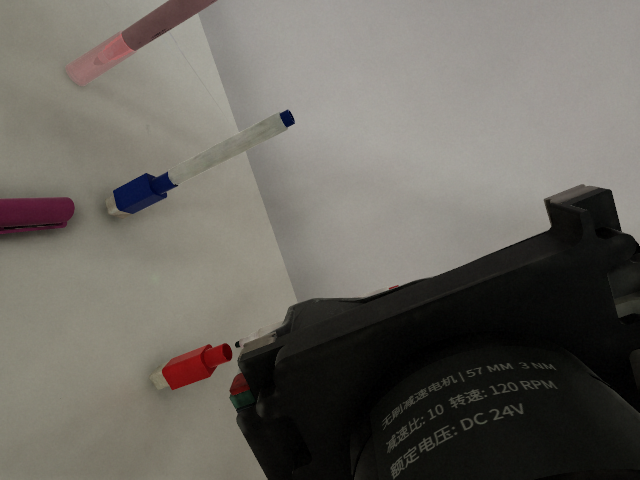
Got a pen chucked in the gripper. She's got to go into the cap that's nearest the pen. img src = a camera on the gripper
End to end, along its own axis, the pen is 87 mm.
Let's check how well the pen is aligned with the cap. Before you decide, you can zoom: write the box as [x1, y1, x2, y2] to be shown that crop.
[190, 310, 290, 410]
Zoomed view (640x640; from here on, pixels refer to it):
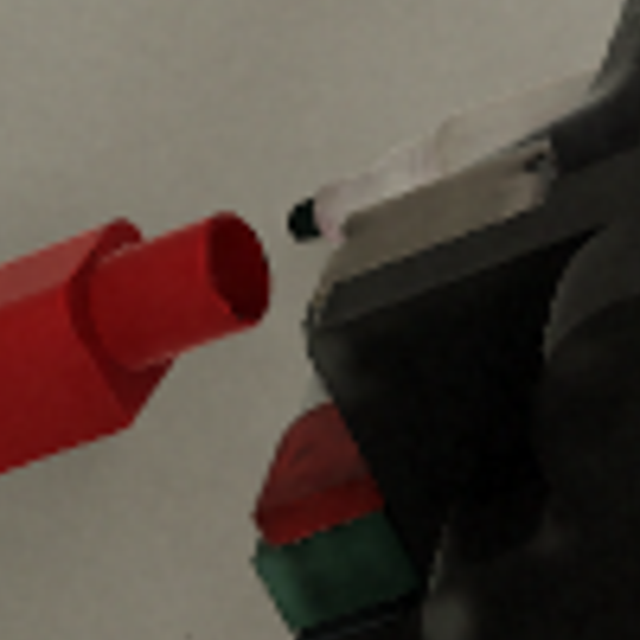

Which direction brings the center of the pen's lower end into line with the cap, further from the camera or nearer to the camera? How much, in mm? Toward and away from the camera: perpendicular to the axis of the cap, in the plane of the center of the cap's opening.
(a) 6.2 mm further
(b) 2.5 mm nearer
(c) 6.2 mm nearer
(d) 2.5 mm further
c

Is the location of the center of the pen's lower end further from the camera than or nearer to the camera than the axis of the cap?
further

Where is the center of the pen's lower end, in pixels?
[291, 227]

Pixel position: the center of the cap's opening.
[238, 268]

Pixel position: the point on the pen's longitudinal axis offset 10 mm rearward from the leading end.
[401, 191]

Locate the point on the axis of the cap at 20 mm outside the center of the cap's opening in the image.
[464, 185]

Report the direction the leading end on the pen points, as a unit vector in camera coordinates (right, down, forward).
[-0.91, 0.34, 0.25]

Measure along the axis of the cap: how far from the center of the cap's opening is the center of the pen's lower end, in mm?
1.7 mm

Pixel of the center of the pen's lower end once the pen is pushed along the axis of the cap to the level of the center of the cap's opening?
[272, 233]

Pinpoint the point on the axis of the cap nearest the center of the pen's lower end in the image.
[257, 261]
